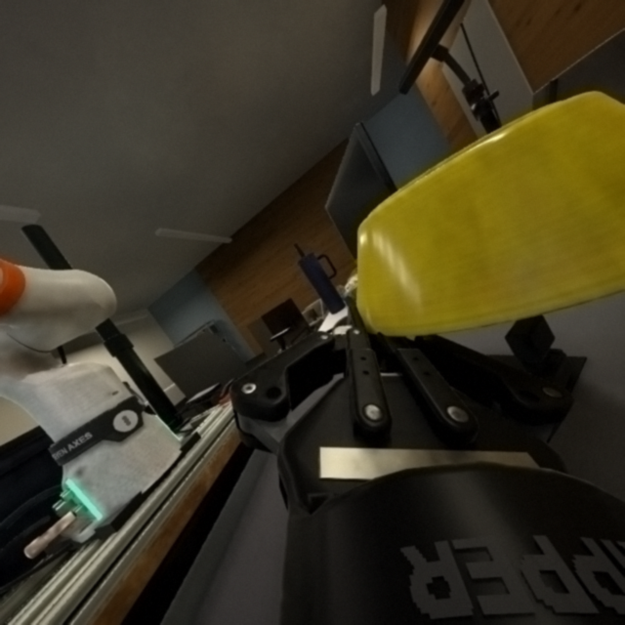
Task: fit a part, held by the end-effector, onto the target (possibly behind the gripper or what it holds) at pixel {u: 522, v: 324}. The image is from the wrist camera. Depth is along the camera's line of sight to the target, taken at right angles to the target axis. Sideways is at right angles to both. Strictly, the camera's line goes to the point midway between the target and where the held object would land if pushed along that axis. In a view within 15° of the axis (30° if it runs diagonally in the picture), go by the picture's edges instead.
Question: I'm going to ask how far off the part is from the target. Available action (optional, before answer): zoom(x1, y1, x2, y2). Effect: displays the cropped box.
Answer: zoom(245, 110, 625, 490)
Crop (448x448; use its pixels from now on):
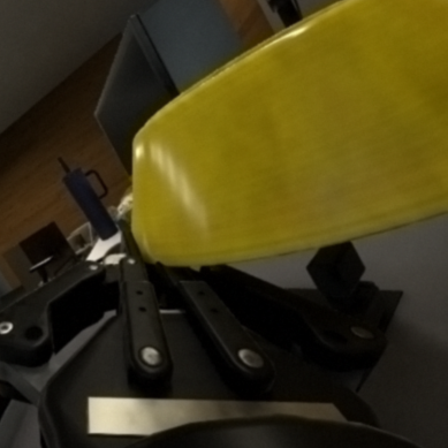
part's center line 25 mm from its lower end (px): [262, 148]
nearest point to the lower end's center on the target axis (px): [285, 177]

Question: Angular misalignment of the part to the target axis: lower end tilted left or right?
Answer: left

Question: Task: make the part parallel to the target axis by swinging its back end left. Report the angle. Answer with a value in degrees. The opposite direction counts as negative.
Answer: +7
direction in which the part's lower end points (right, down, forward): [0.43, 0.89, 0.12]

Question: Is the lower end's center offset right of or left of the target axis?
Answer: left

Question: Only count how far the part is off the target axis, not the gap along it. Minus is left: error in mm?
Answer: -5.7 mm
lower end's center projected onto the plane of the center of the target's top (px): [323, 270]
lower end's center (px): [278, 190]
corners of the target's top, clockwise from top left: [322, 241], [350, 238], [333, 265], [304, 267]
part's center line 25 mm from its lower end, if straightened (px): [256, 151]
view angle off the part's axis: 77 degrees

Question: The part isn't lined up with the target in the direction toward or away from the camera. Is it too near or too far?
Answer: Too near

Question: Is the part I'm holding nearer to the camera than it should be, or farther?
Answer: It's nearer than it should be.
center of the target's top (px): [327, 252]
